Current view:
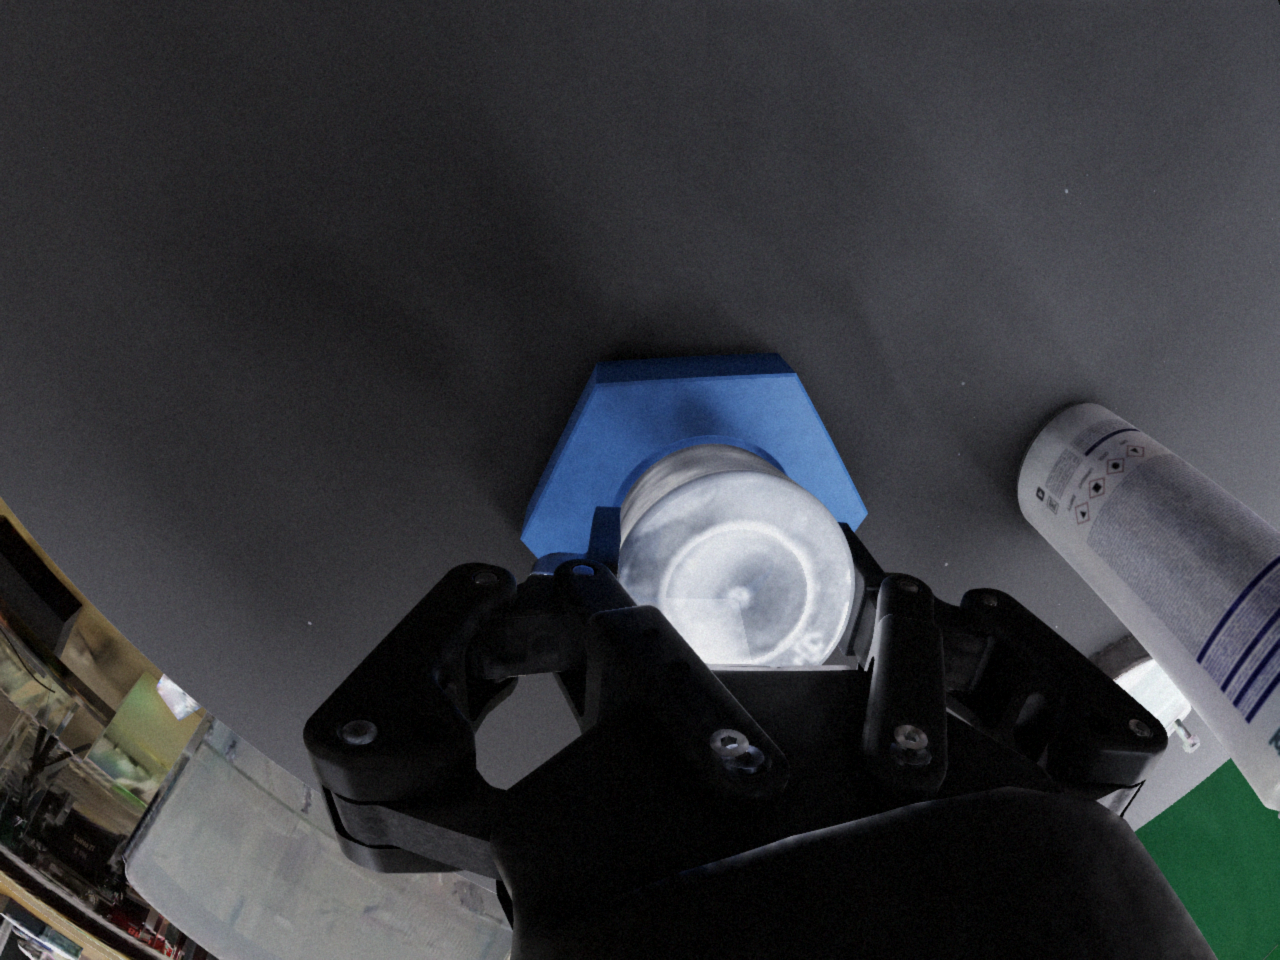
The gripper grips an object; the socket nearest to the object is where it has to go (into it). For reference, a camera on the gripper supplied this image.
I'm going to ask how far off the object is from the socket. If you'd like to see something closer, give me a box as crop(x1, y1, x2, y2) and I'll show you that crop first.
crop(410, 280, 860, 730)
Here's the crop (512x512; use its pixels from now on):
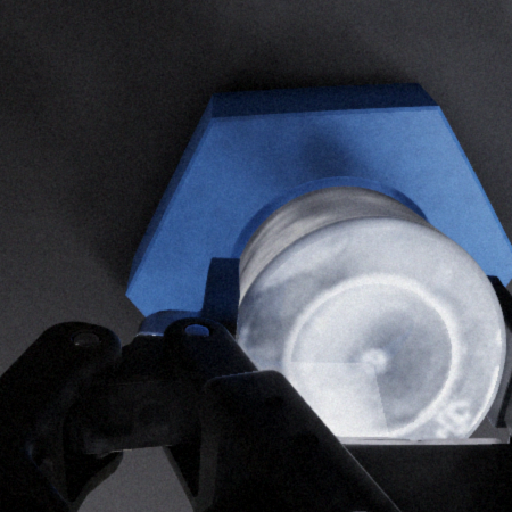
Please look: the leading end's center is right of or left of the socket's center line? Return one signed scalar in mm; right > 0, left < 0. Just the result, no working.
0
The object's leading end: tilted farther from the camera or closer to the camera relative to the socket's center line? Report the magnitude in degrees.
farther, 17.5°
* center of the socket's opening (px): [329, 282]
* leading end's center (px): [335, 301]
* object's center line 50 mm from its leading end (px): [364, 370]
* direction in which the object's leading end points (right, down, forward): [-0.02, -0.17, 0.98]
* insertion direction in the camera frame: [-0.05, -0.46, 0.88]
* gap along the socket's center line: 10 mm
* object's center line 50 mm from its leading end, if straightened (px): [366, 432]
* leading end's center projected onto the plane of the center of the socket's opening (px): [330, 282]
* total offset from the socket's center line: 0 mm
